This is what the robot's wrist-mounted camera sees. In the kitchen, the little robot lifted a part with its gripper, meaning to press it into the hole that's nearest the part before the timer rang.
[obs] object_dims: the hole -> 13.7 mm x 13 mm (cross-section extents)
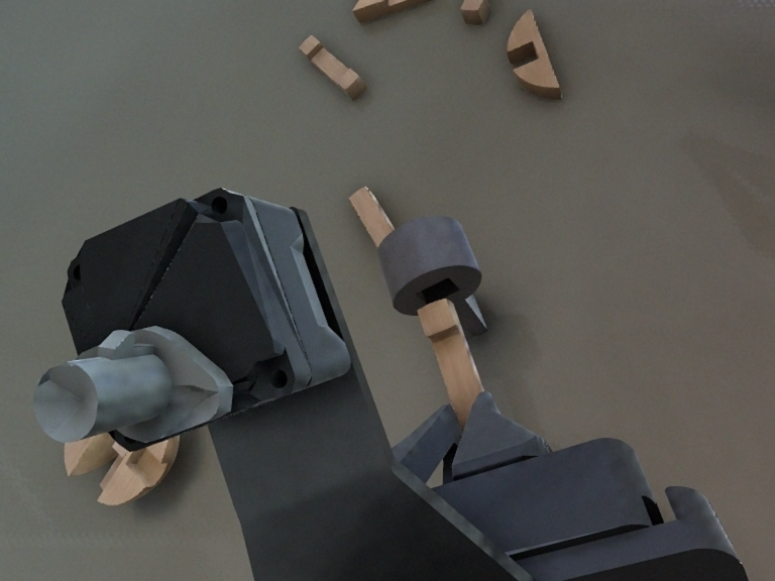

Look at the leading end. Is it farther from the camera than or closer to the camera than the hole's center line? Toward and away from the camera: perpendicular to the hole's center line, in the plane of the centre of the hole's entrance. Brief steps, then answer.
Leading end at [434, 303], hole at [437, 291]
Gap along the axis ≈ 6.0 mm
Pushed straight in, it lands at [429, 289]
Its miss has a component of 4.9 px closer to the camera
Scale that way ≈ 1.25 px/mm
Offset = 4.9 / 1.25 = 3.9 mm
Answer: closer

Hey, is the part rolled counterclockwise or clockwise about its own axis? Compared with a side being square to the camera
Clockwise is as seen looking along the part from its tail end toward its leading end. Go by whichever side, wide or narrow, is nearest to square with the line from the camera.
counterclockwise

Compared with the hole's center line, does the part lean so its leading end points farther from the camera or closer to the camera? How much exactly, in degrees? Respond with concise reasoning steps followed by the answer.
Leading end at [434, 303]
30 mm back along its center line: [461, 383]
If it were straight, that would be at [462, 380]
The difference has a component of 3.6 px farther from the camera
At about 0.94 px/mm, that's 3.6 / 0.94 = 3.8 mm
Its tail end leans asin(3.8 / 30) = 7° that way, so its leading end points closer to the camera
Answer: closer, 7°
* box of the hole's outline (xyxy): [414, 277, 460, 305]
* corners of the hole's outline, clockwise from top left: [414, 293], [448, 277], [460, 290], [427, 305]
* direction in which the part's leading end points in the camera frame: [-0.28, -0.89, 0.36]
